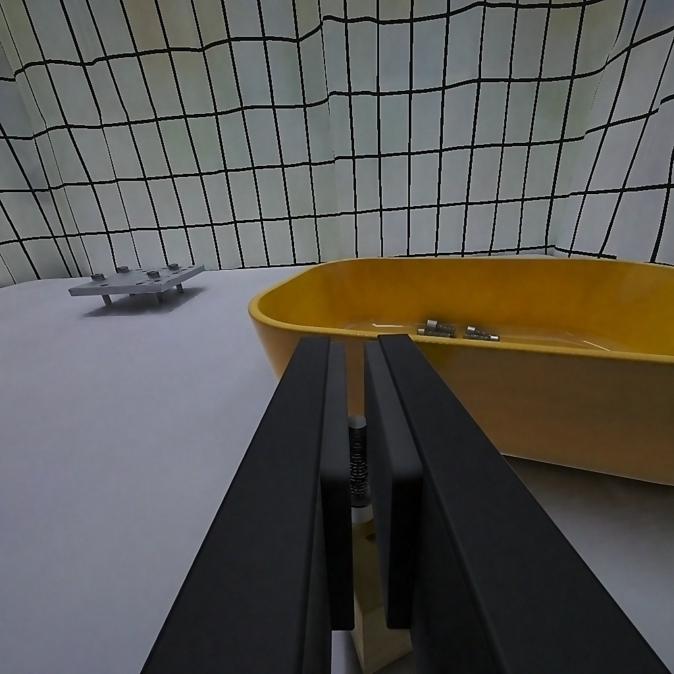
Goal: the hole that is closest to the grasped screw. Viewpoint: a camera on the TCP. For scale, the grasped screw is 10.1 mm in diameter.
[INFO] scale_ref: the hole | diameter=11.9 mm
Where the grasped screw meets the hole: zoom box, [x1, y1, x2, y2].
[220, 360, 450, 590]
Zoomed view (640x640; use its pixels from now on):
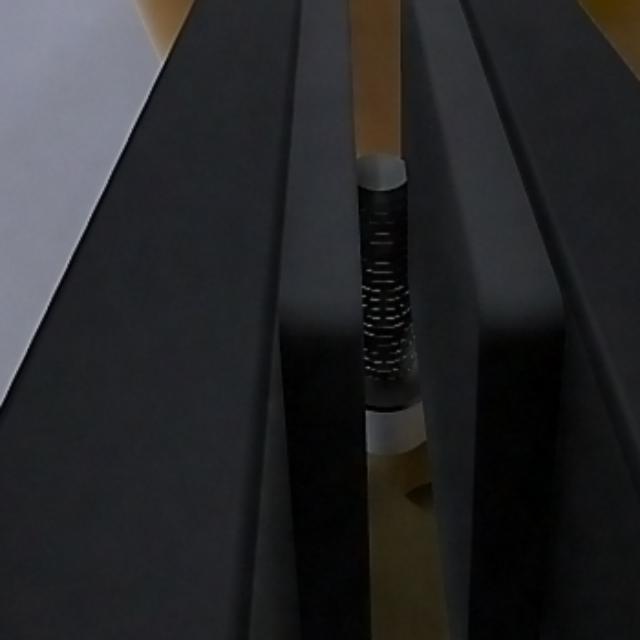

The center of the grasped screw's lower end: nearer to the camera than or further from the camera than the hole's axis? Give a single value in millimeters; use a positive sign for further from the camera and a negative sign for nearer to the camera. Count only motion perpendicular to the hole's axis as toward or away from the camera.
-2.4

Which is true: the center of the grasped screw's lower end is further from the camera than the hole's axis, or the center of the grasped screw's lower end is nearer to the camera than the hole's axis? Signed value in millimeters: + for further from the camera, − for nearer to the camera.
-2.4

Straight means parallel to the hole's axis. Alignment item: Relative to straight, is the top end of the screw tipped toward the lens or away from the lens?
The top end is tipped 4.1° away from the lens.

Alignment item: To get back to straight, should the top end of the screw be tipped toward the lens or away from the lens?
The top end should be tipped 4.1° toward the lens.

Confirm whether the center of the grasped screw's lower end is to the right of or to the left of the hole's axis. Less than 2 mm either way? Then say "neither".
Left

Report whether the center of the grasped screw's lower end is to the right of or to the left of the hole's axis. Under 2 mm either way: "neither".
Left
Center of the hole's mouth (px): (443, 448)
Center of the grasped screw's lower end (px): (383, 406)
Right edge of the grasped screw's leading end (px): (439, 409)
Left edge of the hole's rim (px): (382, 445)
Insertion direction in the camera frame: [0.06, 0.90, 0.43]
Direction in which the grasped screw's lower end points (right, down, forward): [0.04, 0.93, 0.36]
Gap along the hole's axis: 9.4 mm
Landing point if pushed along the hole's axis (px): (385, 470)
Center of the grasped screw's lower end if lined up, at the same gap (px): (444, 385)
